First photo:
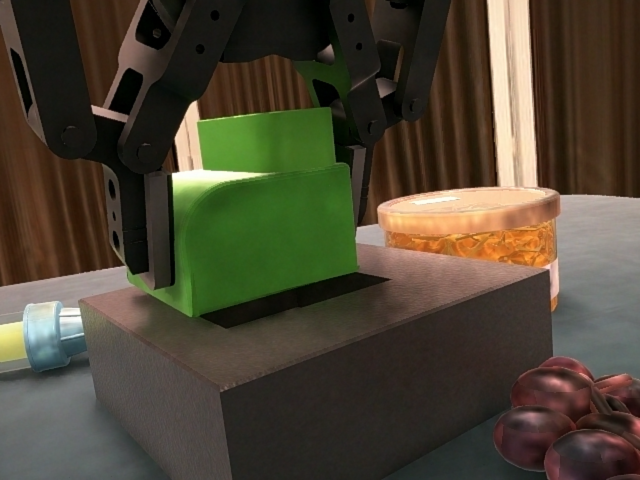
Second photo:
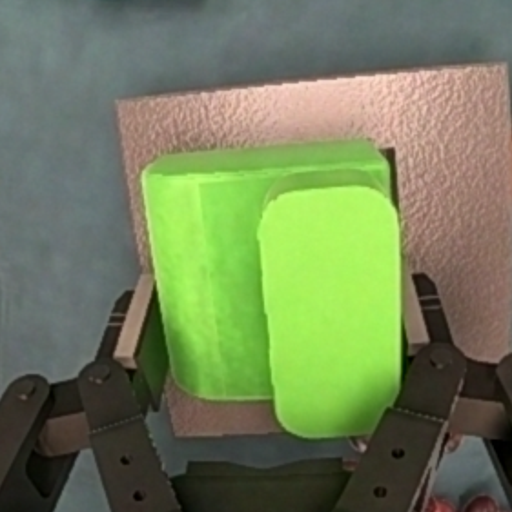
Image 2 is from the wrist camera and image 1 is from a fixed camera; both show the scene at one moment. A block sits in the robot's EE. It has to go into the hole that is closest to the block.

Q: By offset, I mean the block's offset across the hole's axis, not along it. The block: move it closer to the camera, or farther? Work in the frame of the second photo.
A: Farther
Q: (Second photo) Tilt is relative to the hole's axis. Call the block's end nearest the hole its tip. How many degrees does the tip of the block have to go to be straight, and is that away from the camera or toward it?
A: 2°, away from the camera
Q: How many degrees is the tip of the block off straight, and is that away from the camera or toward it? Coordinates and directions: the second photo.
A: 2°, toward the camera
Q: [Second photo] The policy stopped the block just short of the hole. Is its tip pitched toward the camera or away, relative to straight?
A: Its tip is pitched toward the camera.
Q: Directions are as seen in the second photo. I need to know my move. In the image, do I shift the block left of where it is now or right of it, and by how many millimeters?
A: Right of it, 8.6 mm
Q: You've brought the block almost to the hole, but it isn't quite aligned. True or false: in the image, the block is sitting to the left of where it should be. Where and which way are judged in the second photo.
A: True
